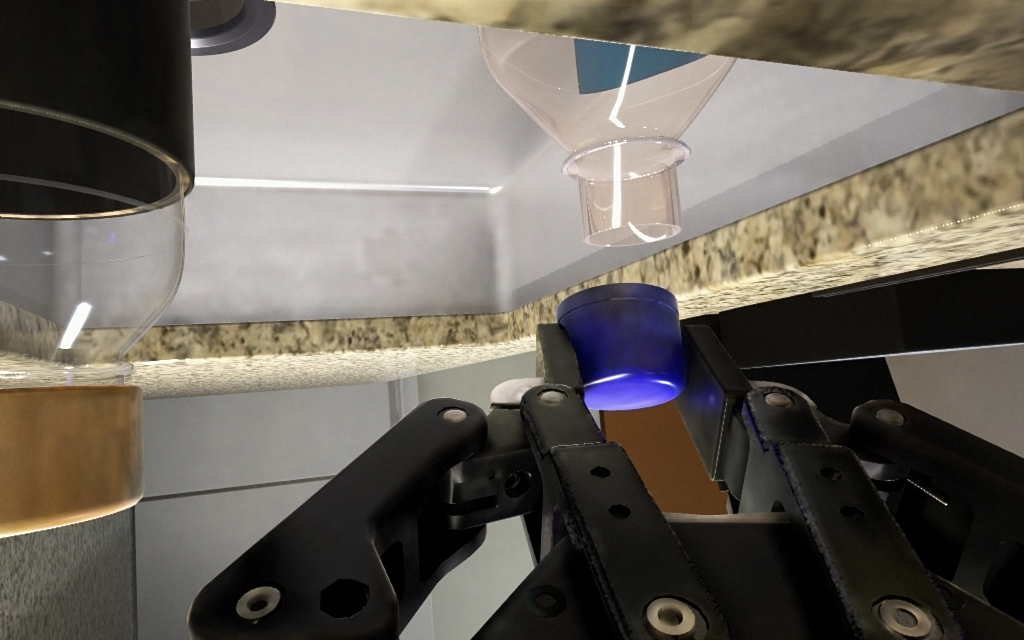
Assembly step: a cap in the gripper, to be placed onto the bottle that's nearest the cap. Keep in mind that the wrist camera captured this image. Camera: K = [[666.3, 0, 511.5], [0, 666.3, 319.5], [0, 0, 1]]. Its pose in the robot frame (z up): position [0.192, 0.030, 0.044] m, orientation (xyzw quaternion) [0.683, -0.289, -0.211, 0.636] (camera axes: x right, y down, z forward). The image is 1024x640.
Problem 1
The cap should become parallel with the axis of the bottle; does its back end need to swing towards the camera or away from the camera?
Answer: away
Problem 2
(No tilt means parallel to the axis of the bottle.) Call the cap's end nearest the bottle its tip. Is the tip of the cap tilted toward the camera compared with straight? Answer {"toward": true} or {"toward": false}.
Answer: {"toward": false}
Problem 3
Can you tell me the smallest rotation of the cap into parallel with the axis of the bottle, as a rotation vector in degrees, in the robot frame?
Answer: [15, -9, 0]
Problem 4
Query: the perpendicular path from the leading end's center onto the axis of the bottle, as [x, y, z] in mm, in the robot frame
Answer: [5.4, -2.5, 0.0]
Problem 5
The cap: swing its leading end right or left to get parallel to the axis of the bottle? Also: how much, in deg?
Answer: 0°
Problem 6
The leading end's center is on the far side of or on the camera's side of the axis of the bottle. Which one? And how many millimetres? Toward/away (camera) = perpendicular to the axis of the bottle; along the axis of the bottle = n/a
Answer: far side, 0.7 mm
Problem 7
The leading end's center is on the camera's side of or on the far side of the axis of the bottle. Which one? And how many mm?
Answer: far side, 0.7 mm
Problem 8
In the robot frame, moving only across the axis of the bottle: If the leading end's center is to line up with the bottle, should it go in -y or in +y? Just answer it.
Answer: -y
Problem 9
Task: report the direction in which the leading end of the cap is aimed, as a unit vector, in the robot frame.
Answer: [-0.16, -0.25, -0.95]
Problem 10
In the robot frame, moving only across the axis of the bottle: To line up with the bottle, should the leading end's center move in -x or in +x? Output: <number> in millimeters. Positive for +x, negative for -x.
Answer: 5.4
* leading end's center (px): (616, 308)
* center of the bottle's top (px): (632, 235)
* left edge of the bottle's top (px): (583, 241)
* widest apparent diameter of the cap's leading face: 121 px
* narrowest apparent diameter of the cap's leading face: 48 px
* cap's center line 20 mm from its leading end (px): (622, 383)
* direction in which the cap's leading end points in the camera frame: [-0.02, -0.92, 0.39]
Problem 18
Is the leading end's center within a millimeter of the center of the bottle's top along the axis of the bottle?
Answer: no
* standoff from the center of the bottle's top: 18.1 mm
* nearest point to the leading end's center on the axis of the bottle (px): (639, 305)
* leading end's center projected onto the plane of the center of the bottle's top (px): (609, 238)
